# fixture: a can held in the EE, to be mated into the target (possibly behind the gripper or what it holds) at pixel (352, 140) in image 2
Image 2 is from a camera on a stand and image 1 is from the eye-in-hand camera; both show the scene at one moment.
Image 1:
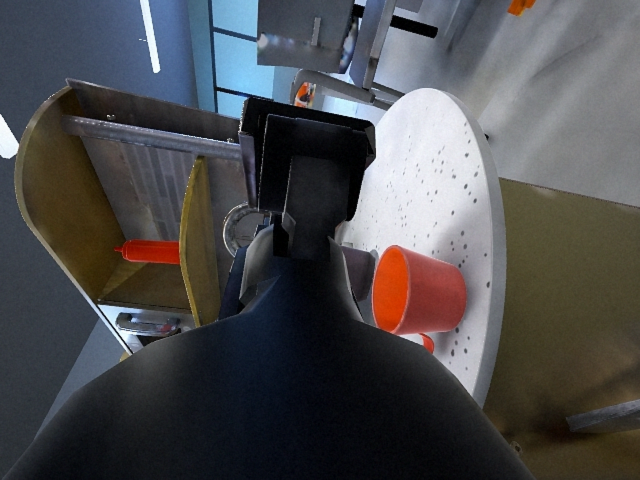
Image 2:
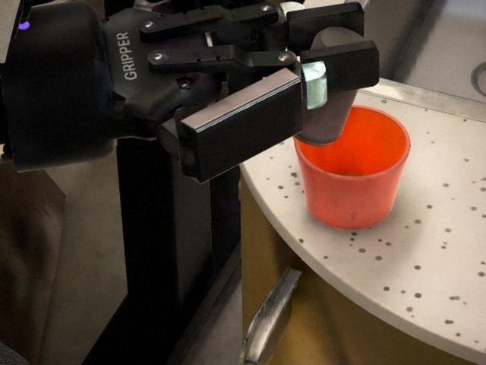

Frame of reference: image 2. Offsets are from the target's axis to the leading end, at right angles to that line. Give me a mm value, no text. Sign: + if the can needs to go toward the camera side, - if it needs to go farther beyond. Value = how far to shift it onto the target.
-21

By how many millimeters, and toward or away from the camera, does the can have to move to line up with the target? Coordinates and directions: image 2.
21 mm away from the camera.

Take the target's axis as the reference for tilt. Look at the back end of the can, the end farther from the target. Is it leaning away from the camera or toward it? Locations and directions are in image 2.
Away

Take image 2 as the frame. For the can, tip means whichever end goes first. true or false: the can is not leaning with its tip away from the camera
true

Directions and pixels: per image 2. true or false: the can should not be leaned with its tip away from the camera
false

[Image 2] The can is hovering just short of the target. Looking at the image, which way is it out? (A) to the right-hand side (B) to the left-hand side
B

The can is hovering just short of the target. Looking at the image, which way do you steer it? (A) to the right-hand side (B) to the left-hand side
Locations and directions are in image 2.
A

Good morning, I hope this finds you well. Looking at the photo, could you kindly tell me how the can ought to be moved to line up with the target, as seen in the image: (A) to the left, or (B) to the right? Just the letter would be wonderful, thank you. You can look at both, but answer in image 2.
B

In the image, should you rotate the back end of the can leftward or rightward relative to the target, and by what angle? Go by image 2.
Leftward, 15°

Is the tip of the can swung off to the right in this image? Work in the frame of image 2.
No.
